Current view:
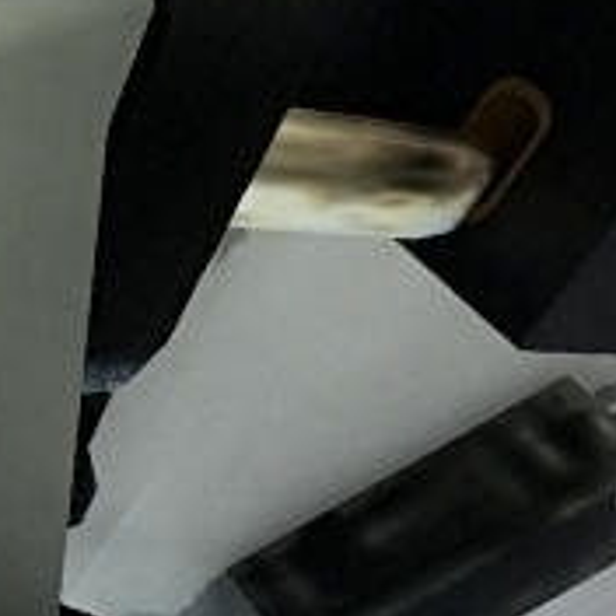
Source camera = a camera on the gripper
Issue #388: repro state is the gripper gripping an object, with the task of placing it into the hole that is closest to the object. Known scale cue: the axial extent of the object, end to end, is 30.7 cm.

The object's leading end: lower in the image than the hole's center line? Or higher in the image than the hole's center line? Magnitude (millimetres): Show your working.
Leading end at (464,188), hole at (488,150)
Gap along the axis ≈ 1.0 mm
Pushed straight in, it lands at (467,188)
Its miss has a component of 40.4 px toward the bottom of the picture
Scale that way ≈ 6.02 px/mm
Offset = 40.4 / 6.02 = 6.7 mm
Answer: Lower, 6.7 mm

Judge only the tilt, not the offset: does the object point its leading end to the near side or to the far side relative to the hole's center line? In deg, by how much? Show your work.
If it were straight, the object would be seen about 36° from end-on
It's seen about 32° from end-on
Its back end leans 36 - 32 = 4° to the near side, so its leading end points to the far side
Answer: Far side, 4 deg

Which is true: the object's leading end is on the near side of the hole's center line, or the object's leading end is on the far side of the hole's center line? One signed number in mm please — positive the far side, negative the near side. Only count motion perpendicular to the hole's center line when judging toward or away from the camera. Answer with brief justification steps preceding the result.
Leading end at (464,188), hole at (488,150)
Gap along the axis ≈ 1.0 mm
Pushed straight in, it lands at (467,188)
Its miss has a component of 14.0 px to the far side
Scale that way ≈ 5.53 px/mm
Offset = 14.0 / 5.53 = 2.5 mm
Answer: 2.5

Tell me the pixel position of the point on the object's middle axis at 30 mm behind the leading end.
(349,175)

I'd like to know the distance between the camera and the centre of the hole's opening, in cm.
26.9 cm

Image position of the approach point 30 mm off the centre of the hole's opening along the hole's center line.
(364,133)
